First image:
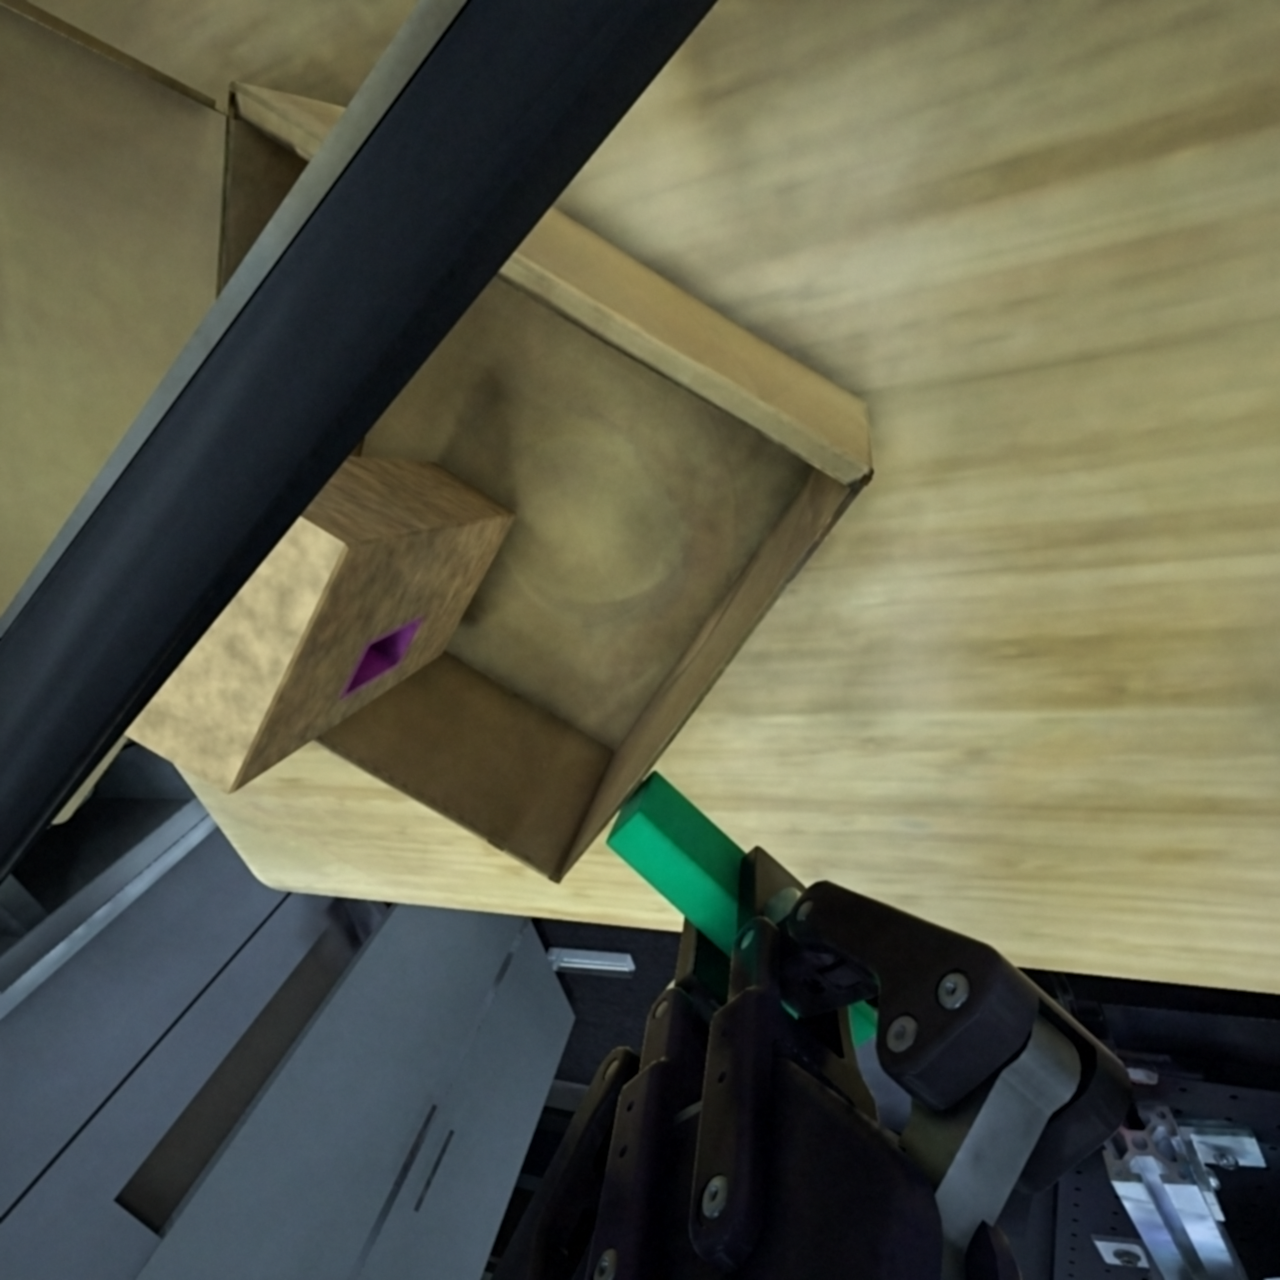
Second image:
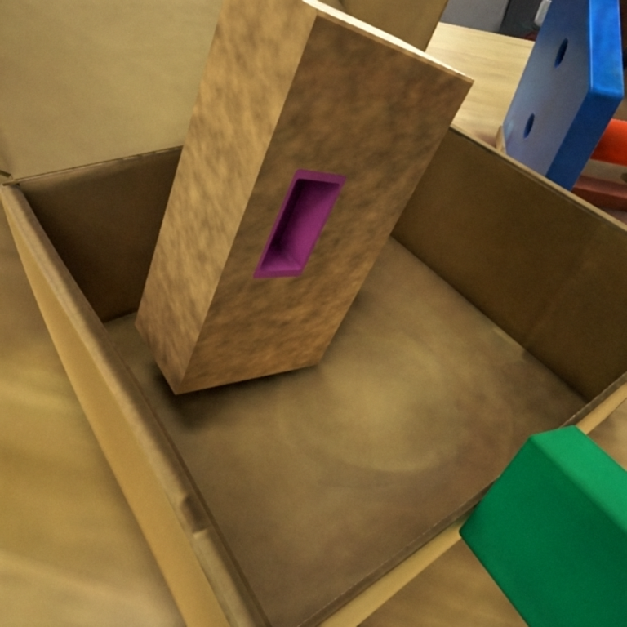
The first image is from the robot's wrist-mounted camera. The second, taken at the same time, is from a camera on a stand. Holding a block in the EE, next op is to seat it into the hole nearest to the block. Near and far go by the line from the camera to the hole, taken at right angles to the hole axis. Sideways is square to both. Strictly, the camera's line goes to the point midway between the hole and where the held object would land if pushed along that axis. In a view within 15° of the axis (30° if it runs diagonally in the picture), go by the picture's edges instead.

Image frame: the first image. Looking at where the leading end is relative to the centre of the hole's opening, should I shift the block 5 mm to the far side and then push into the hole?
No. That move goes the wrong way. Swing the block's rear end 11° toward the top of the picture, pivoting on its leading end. Shift the block 5 mm to the near side. Then push it straight in.
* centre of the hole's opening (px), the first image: (384, 655)
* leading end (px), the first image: (630, 803)
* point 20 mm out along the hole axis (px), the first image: (445, 691)
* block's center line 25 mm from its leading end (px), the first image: (693, 860)
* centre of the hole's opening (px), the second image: (298, 228)
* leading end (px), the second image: (513, 478)
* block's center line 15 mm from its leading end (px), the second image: (575, 547)
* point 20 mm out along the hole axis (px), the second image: (341, 270)
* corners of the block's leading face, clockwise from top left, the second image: (529, 433), (575, 422), (500, 515), (455, 532)
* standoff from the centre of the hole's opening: 83 mm
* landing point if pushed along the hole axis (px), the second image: (287, 240)
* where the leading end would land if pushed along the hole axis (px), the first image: (388, 657)
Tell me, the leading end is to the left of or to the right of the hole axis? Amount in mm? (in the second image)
5 mm left
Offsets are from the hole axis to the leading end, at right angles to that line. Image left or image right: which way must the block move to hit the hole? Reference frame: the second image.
Image right
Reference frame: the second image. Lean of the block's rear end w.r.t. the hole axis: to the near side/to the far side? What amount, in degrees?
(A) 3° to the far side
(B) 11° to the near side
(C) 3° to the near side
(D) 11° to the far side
B
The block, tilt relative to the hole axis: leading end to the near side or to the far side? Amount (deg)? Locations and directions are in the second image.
11° to the far side
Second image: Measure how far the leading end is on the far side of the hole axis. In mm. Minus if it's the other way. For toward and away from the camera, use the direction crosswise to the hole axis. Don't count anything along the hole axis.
0
